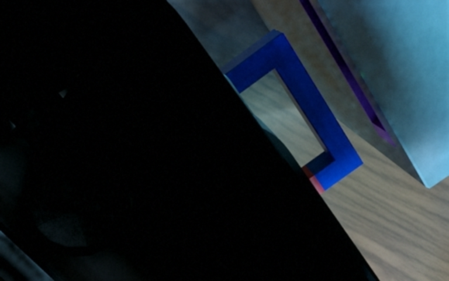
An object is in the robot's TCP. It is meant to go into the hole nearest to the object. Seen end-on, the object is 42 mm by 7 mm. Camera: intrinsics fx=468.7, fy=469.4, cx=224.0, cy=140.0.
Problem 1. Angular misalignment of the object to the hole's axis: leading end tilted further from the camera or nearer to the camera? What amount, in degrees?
Further, 1°
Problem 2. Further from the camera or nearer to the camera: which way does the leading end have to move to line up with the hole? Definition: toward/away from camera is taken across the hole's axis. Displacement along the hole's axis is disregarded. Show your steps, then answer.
Leading end at (320, 98), hole at (339, 61)
Gap along the axis ≈ 8.6 mm
Pushed straight in, it lands at (349, 78)
Its miss has a component of 2.8 px further from the camera
Scale that way ≈ 0.9 px/mm
Offset = 2.8 / 0.9 = 3.1 mm
Final answer: Nearer
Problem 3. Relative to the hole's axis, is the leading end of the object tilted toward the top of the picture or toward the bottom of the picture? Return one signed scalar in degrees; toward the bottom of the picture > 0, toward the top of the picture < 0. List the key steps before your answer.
Leading end at (320, 98)
10 mm back along its center line: (288, 122)
If it were straight, that would be at (288, 121)
The difference has a component of 0.2 px toward the bottom of the picture
At about 3.95 px/mm, that's 0.2 / 3.95 = 0.1 mm
Its back end leans asin(0.1 / 10) = 1° that way, so its leading end points toward the top of the picture
Final answer: -1
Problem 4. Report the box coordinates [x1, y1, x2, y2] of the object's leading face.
[274, 28, 363, 163]
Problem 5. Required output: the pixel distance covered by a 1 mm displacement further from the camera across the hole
0.9
